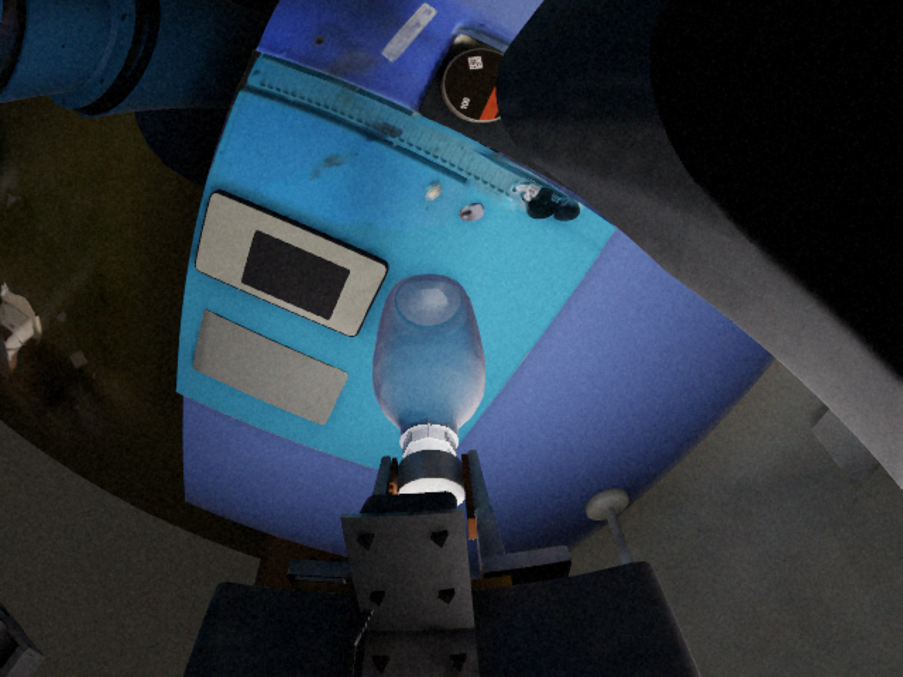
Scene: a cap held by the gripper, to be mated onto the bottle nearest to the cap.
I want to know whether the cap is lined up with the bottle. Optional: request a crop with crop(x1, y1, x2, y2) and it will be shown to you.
crop(350, 410, 500, 560)
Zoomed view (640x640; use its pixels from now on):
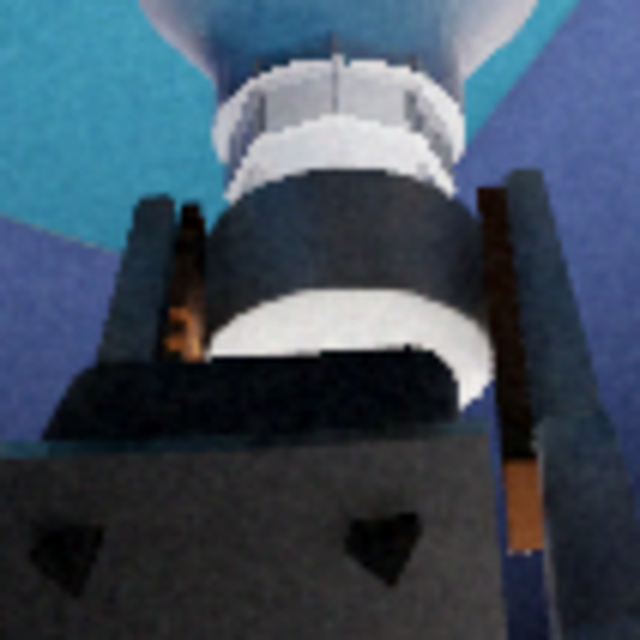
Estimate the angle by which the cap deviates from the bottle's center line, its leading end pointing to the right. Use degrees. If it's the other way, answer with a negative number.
-0.2
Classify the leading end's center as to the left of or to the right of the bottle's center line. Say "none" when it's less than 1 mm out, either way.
none
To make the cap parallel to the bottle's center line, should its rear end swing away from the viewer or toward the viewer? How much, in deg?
toward, 1.8°
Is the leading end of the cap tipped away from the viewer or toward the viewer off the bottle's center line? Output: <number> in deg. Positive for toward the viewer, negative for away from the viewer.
1.8
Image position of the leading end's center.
(345, 247)
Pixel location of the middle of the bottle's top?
(340, 192)
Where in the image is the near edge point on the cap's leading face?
(344, 159)
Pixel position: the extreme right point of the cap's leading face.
(486, 244)
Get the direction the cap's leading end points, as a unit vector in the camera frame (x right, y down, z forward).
[-0.05, -0.56, 0.82]
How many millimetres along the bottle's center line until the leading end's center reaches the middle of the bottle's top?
5 mm
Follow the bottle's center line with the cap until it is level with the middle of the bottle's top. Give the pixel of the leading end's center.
(345, 212)
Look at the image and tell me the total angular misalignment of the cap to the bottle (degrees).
1.8°
